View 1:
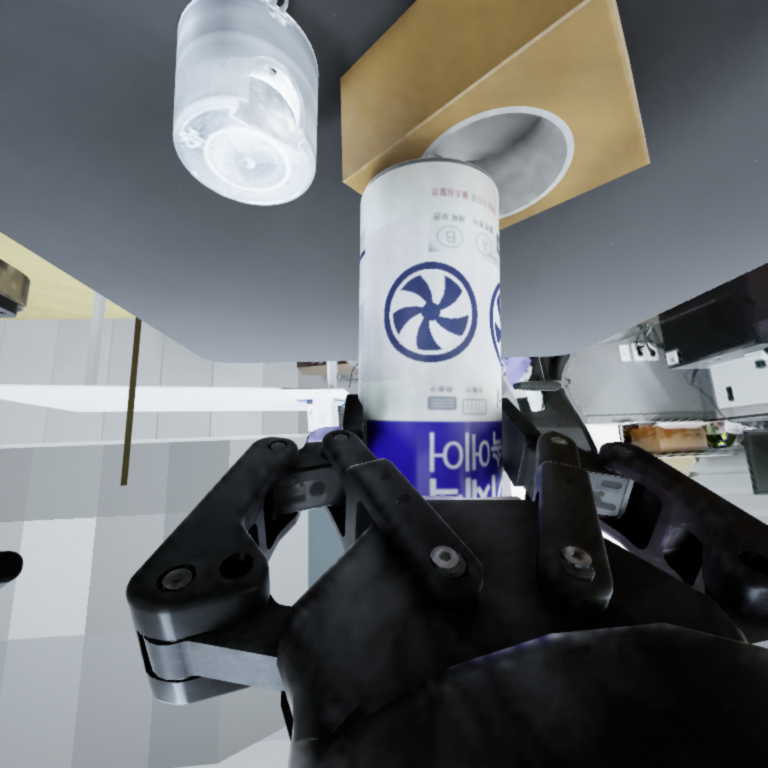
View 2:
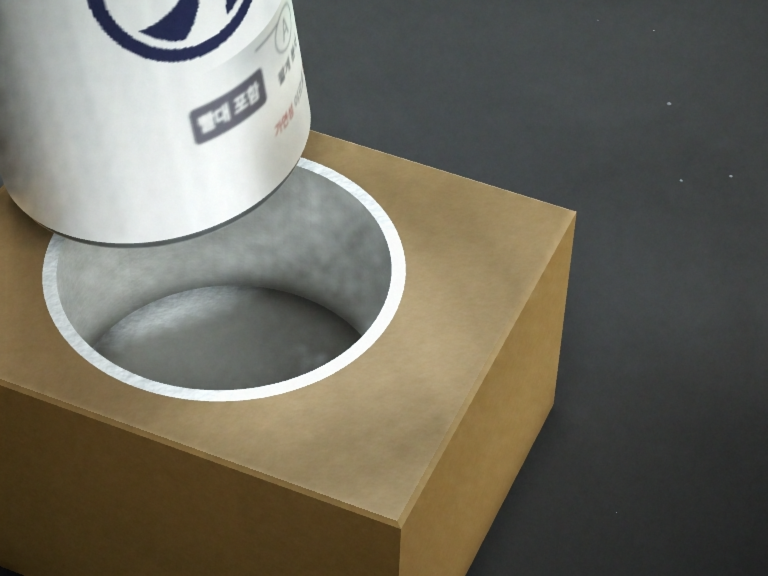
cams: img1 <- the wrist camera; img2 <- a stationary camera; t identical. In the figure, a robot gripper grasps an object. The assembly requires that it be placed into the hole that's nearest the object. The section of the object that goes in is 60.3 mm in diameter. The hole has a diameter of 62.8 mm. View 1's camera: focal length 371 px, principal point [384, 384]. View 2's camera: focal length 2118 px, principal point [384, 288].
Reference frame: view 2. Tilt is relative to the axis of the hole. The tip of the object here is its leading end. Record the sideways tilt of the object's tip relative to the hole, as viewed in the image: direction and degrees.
Right, 7°
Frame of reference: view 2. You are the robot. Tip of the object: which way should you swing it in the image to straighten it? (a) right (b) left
b
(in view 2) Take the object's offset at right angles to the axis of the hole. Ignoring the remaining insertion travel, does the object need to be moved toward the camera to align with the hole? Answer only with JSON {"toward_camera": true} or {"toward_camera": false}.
{"toward_camera": true}
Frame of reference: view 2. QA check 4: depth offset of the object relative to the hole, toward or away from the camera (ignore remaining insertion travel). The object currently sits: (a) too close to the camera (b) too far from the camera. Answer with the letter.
b
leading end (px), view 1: [428, 200]
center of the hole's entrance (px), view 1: [489, 176]
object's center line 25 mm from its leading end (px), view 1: [428, 254]
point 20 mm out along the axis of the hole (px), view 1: [493, 216]
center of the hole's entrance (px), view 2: [224, 266]
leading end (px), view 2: [157, 144]
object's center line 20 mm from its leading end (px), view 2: [138, 64]
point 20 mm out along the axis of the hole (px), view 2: [221, 187]
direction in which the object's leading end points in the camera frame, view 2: [0.10, 0.70, 0.71]
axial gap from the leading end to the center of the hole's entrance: 8.9 mm
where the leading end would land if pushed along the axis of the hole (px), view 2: [159, 179]
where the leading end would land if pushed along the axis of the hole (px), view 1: [426, 183]
